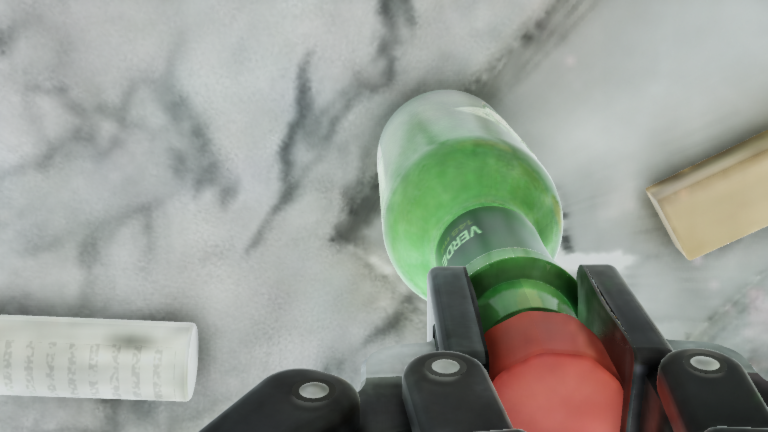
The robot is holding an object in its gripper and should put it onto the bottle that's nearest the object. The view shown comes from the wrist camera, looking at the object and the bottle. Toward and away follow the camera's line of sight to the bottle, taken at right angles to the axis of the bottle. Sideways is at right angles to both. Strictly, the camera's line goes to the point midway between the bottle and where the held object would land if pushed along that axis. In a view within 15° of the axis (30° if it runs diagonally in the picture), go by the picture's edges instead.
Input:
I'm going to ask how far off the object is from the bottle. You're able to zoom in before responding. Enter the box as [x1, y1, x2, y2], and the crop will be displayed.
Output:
[430, 212, 650, 432]
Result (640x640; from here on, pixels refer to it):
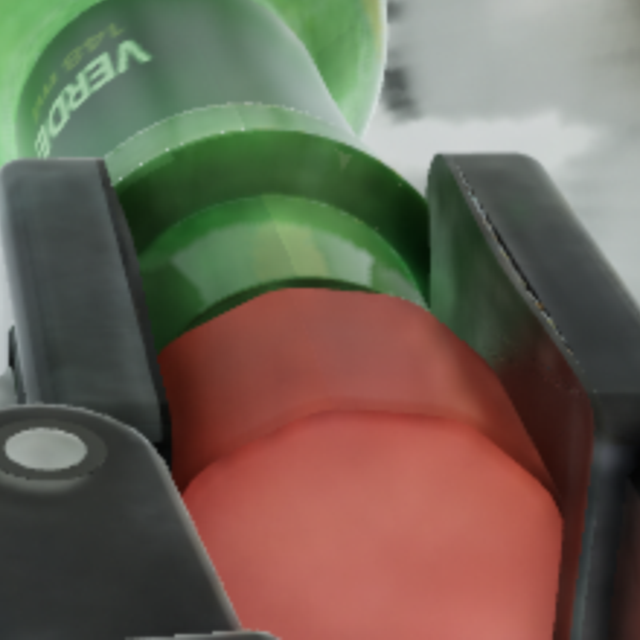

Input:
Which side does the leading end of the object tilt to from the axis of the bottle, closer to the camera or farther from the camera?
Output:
closer

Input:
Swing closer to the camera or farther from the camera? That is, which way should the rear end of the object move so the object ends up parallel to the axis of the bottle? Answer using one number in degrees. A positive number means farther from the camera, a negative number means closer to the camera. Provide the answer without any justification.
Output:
-3

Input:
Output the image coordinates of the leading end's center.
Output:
[309, 466]

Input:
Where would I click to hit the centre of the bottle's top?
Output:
[299, 436]

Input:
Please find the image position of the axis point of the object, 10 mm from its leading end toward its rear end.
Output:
[343, 556]

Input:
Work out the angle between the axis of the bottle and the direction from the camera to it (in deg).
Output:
28

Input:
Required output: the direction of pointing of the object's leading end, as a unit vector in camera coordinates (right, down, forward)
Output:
[-0.03, -0.33, 0.94]

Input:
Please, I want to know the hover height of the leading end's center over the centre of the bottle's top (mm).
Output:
3

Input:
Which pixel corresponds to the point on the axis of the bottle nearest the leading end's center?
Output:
[310, 462]

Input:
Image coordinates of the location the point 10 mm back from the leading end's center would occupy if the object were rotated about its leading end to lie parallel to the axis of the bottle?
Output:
[343, 548]

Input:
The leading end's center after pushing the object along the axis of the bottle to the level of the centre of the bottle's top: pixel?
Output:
[298, 440]
